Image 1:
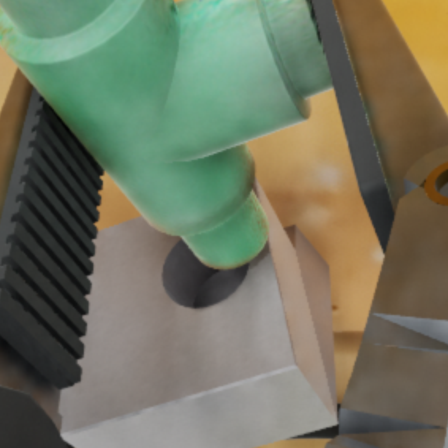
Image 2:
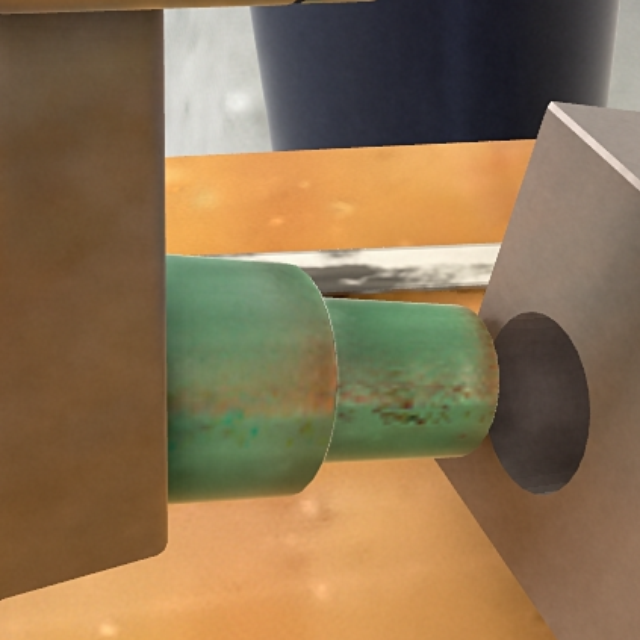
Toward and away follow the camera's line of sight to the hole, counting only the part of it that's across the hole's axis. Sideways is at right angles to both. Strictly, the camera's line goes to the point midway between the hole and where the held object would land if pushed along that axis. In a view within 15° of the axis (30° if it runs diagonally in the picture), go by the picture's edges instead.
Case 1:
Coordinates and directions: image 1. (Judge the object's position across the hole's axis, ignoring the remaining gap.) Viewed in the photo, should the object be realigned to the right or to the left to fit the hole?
Left
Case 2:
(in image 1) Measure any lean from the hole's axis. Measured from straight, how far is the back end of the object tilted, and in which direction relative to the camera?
4°, toward the camera
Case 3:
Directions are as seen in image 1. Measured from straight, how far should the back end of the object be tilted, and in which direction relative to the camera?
4°, away from the camera
